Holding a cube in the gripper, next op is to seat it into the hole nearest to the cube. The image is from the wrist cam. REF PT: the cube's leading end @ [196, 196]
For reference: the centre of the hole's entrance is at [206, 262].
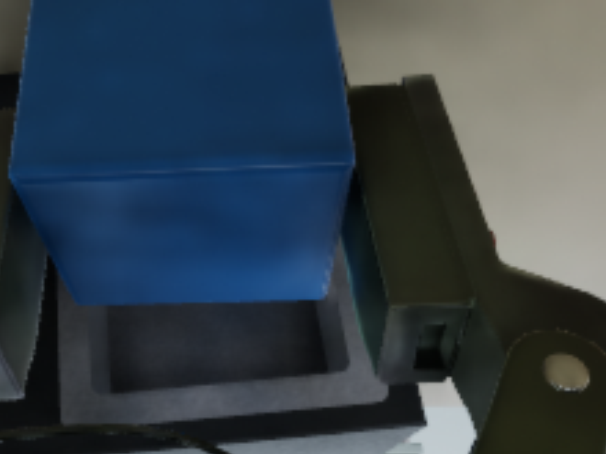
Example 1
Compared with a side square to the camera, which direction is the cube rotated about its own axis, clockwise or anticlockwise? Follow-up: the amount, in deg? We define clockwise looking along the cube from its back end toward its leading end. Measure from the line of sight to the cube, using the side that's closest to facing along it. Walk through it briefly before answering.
Across its leading end, its midline runs from [81, 201] to [315, 191]
Square to the camera, that would run from [81, 210] to [313, 182]
So it's rolled about 5° clockwise
Answer: clockwise, 5°

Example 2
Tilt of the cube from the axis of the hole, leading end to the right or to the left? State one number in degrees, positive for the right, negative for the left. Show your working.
Leading end at [196, 196]
30 mm back along its center line: [185, 112]
If it were straight, that would be at [189, 125]
The difference has a component of 2.2 px to the left
At about 5.73 px/mm, that's 2.2 / 5.73 = 0.4 mm
Its back end leans asin(0.4 / 30) = 1° that way, so its leading end points to the right
Answer: 1

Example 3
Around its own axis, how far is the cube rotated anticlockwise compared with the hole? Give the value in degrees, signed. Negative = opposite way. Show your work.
Across its leading end, its midline runs from [81, 201] to [315, 191]
Matched to the hole, that would run from [81, 210] to [313, 183]
So it's rolled about 5° clockwise
Answer: -5

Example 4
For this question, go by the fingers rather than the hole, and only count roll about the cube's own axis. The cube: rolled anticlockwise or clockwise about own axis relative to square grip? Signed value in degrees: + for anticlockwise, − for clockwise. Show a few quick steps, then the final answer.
Across its leading end, its midline runs from [81, 201] to [315, 191]
Square in the fingers, that would run from [81, 204] to [314, 189]
So it's rolled about 2° clockwise
Answer: -2

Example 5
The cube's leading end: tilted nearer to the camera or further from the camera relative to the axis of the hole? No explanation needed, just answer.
nearer

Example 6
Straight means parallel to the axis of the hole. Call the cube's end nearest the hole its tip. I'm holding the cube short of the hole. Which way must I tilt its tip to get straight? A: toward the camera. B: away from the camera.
B

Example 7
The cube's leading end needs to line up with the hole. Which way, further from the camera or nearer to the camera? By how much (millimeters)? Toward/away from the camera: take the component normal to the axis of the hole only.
nearer, 12.4 mm

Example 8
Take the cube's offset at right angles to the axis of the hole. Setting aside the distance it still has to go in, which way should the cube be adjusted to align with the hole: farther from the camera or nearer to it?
Nearer

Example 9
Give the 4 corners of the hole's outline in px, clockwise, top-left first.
[81, 169], [307, 143], [351, 371], [90, 396]

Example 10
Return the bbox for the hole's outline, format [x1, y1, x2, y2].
[81, 143, 351, 396]

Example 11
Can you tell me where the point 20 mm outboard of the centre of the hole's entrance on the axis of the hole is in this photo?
[202, 225]

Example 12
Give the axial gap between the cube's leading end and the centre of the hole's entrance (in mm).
5.9 mm

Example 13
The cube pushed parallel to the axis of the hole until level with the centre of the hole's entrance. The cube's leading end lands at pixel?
[197, 208]

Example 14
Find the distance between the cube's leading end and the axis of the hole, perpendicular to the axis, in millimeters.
12.4 mm
